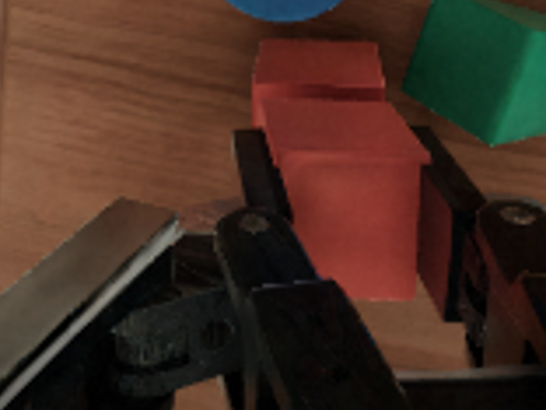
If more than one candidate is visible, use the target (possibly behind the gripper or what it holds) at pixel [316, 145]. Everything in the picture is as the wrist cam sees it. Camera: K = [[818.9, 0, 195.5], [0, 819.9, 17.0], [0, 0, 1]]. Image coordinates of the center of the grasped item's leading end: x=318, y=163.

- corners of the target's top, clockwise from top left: x=250, y=81, x=385, y=86, x=380, y=207, x=251, y=200
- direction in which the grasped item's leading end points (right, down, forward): [-0.03, -0.23, 0.97]
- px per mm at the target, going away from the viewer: 4.0
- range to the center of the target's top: 18.9 cm
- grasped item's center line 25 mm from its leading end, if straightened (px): x=317, y=225
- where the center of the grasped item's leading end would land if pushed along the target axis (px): x=319, y=151

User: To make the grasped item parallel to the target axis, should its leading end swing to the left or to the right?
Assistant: right

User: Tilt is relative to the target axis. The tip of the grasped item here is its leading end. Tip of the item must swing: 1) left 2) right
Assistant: 2

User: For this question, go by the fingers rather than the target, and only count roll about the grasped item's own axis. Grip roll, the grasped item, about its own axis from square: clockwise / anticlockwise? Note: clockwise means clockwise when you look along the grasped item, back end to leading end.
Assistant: clockwise

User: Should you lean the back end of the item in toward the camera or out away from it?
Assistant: away

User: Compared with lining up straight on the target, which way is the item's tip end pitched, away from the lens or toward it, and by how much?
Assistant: Away from the lens, 5°

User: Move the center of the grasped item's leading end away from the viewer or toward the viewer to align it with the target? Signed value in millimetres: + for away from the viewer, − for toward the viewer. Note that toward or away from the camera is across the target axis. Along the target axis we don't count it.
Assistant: -1.4

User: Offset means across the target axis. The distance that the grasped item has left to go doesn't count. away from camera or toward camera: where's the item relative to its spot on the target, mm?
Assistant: away from camera, 1.4 mm

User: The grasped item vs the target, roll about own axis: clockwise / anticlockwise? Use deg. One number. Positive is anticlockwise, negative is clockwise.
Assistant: -4

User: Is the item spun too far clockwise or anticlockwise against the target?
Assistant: clockwise
